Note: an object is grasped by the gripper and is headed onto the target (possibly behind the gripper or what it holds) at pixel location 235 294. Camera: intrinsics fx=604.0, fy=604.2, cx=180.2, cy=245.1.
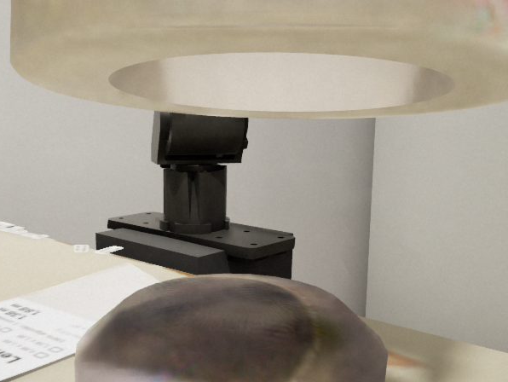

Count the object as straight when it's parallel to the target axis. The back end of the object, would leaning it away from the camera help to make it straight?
No
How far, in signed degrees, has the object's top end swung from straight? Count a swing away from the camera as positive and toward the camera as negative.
+7°
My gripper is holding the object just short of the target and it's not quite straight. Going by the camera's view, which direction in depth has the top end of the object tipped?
Away from the camera
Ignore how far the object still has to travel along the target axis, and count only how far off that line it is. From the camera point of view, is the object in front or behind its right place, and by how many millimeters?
Behind, 7 mm
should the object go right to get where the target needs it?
no
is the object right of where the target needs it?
yes
